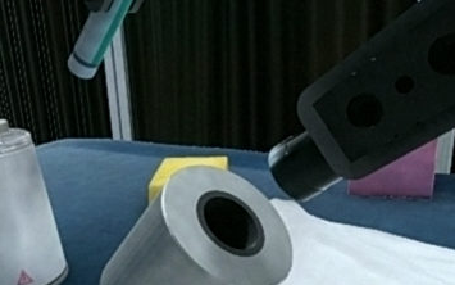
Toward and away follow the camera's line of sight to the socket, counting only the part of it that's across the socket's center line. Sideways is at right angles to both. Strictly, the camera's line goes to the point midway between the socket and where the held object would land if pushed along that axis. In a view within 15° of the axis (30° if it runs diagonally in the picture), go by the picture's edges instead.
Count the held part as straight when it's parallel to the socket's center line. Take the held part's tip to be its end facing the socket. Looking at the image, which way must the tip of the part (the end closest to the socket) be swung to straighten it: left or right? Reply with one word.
right
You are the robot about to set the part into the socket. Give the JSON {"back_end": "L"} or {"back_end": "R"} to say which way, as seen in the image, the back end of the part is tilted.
{"back_end": "R"}
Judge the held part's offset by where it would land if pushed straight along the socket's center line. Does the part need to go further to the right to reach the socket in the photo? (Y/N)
N
